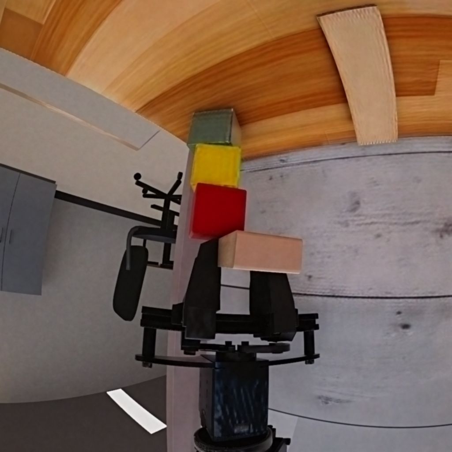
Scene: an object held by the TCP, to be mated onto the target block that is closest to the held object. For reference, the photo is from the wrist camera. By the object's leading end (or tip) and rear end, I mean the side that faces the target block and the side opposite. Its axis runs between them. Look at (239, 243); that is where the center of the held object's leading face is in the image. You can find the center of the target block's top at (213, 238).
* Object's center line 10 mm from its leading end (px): (237, 260)
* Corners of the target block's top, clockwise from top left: (191, 232), (244, 238), (231, 243), (188, 238)
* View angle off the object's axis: 84°
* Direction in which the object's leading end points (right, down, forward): [0.10, -0.98, 0.18]
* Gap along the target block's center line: 0.0021 m
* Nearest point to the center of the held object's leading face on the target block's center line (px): (213, 241)
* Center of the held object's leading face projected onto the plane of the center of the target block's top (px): (239, 239)
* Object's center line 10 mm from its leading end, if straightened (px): (237, 260)
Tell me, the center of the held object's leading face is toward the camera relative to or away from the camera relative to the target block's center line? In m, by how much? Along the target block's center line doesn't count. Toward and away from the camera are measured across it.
Unclear from this view: somewhere between 0.0210 m toward and 0.0020 m toward. A closer look or another angle would help.
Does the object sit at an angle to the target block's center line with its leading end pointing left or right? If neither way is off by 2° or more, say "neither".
neither
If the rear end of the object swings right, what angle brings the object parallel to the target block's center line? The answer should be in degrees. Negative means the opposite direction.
1
